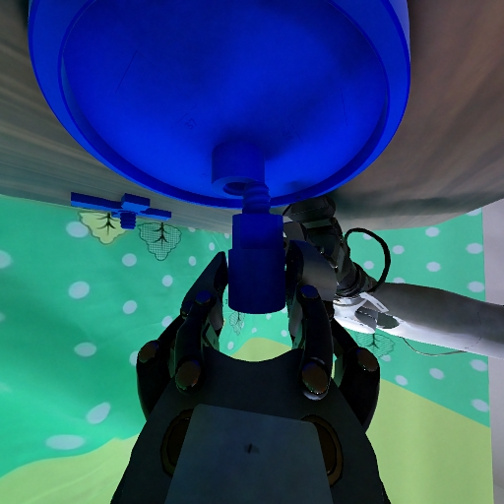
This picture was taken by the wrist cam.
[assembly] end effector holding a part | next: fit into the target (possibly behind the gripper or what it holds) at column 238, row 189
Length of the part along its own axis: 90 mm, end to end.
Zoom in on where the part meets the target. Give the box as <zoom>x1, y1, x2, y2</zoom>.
<zoom>160, 120, 330, 290</zoom>
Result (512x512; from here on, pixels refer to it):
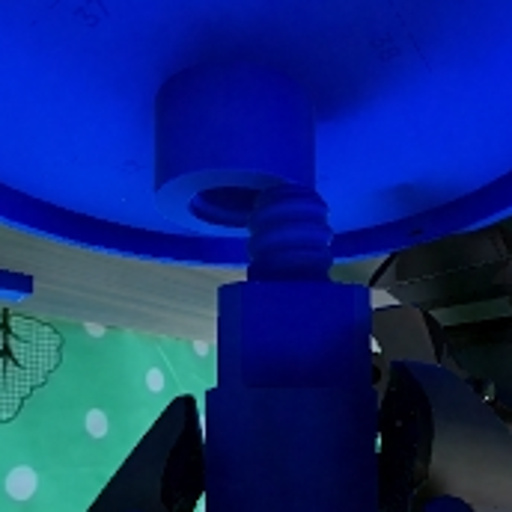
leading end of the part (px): (289, 198)
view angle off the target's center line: 67 degrees
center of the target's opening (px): (236, 209)
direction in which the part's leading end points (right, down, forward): [0.00, -1.00, 0.02]
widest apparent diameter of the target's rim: 95 px
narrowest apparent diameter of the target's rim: 39 px
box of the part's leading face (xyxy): [254, 182, 323, 212]
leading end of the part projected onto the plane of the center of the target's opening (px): (289, 195)
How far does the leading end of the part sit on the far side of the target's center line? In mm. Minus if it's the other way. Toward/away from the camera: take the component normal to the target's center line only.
-8.9
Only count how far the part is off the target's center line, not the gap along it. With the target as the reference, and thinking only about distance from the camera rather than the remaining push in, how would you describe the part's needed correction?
Further from the camera
